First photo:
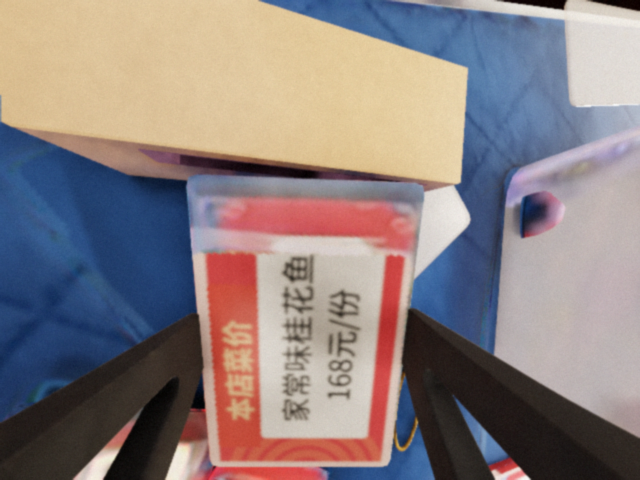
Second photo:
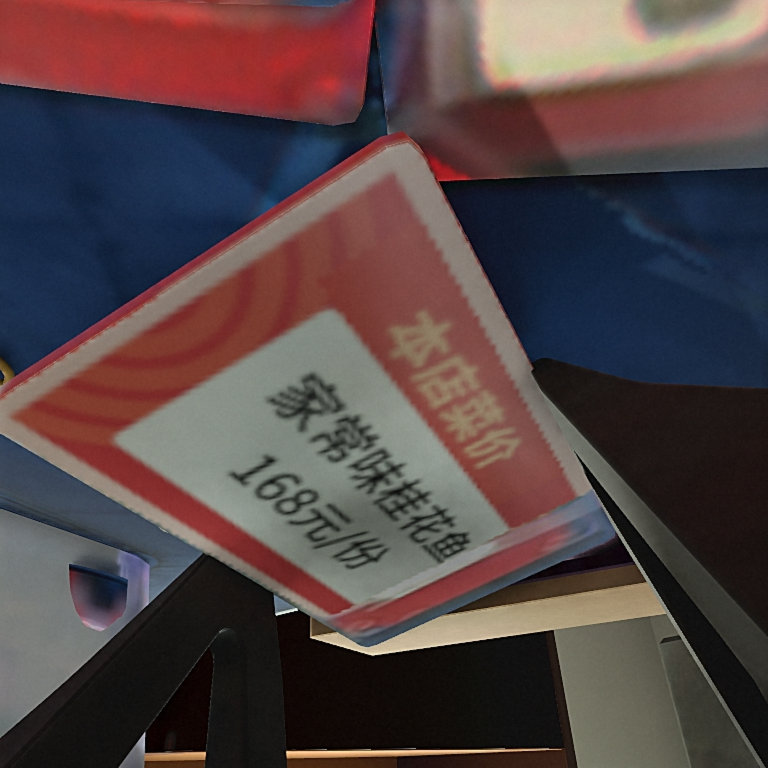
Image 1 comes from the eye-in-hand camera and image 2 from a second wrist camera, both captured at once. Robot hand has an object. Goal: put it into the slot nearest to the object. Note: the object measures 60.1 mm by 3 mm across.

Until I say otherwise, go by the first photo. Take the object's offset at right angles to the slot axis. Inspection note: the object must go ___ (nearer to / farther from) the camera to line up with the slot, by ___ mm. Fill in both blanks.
Farther from, 5 mm
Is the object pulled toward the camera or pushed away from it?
pulled
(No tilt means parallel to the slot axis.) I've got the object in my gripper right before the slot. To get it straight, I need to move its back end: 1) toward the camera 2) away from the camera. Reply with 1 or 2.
1
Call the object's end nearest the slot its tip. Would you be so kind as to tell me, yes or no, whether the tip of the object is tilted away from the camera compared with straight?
No
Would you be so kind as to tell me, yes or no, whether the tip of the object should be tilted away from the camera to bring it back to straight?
Yes
